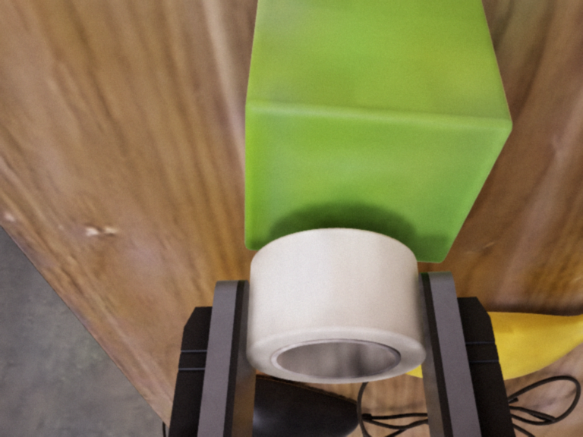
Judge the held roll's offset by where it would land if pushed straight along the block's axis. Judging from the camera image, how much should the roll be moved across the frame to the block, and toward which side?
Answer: 6.8 mm toward the right
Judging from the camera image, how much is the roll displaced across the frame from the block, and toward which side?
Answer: 6.8 mm toward the left
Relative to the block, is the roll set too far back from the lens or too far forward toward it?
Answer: Too far back from the lens, 11.2 mm.
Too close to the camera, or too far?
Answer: Too far.
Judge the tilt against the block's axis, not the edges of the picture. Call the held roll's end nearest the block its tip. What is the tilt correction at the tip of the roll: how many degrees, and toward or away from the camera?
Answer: 6° away from the camera
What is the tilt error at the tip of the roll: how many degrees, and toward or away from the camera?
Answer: 6° toward the camera
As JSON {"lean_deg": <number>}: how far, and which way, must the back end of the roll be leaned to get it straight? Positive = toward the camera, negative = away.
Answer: {"lean_deg": 6}
